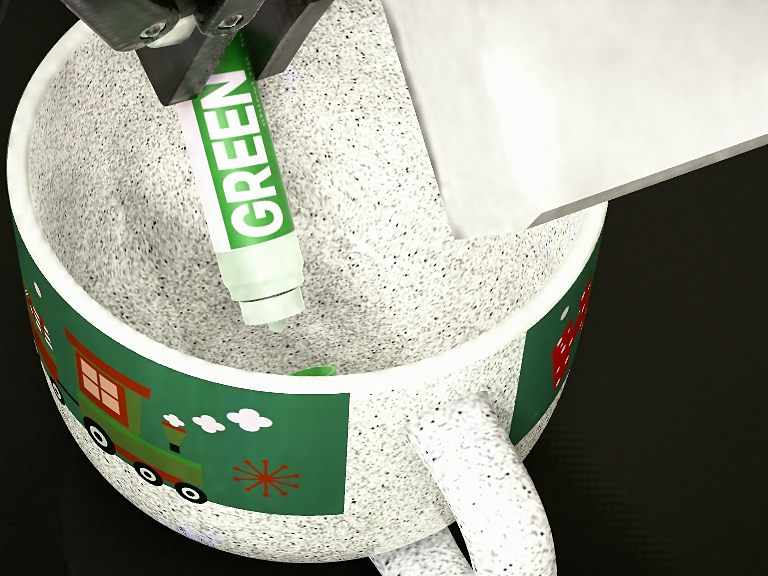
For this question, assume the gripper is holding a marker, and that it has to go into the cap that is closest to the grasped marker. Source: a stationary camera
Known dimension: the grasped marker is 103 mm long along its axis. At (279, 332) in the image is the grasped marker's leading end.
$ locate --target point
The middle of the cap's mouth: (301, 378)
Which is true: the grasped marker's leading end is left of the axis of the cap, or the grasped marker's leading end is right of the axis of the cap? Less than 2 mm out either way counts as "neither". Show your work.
Leading end at (279, 332), cap at (301, 378)
Gap along the axis ≈ 11.6 mm
Pushed straight in, it lands at (295, 381)
Its miss has a component of 6.8 px left
Scale that way ≈ 4.61 px/mm
Offset = 6.8 / 4.61 = 1.5 mm
=> neither
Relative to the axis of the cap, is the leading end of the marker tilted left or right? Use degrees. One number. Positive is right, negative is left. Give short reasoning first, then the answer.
Leading end at (279, 332)
50 mm back along its center line: (220, 107)
If it were straight, that would be at (209, 111)
The difference has a component of 11.3 px right
At about 4.73 px/mm, that's 11.3 / 4.73 = 2.4 mm
Its tail end leans asin(2.4 / 50) = 3° that way, so its leading end points left
=> -3
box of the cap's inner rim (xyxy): [269, 366, 332, 391]
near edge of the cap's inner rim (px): (303, 385)
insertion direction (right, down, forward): [0.29, 0.94, 0.20]
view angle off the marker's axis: 80°
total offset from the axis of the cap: 1.9 mm
